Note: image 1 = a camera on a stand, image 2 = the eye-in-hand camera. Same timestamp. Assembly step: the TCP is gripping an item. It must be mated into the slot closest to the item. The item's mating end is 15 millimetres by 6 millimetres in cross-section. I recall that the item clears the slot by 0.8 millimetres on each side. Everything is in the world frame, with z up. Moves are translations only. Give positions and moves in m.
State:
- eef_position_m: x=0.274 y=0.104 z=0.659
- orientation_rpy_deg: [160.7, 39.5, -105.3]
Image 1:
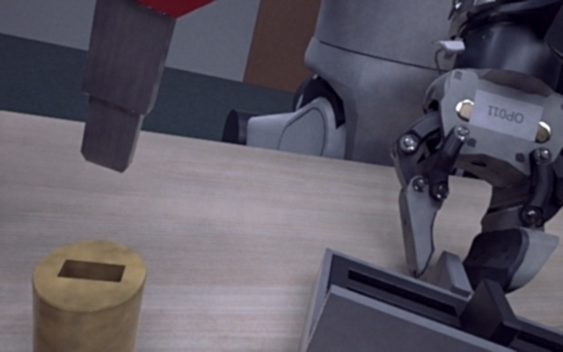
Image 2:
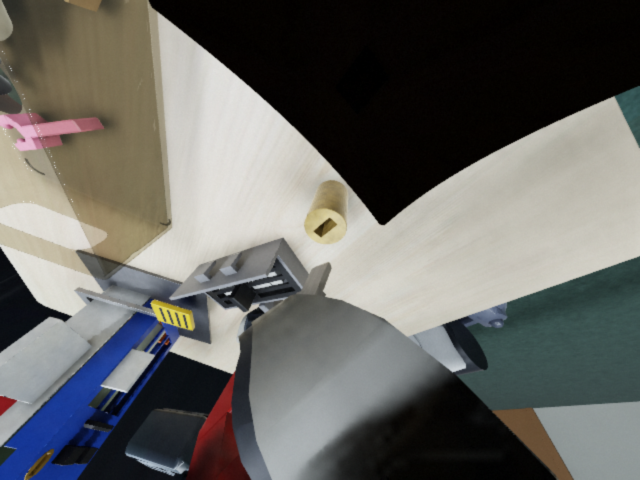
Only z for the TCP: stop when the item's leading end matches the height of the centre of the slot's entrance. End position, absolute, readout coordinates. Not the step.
x=0.274 y=0.104 z=0.627
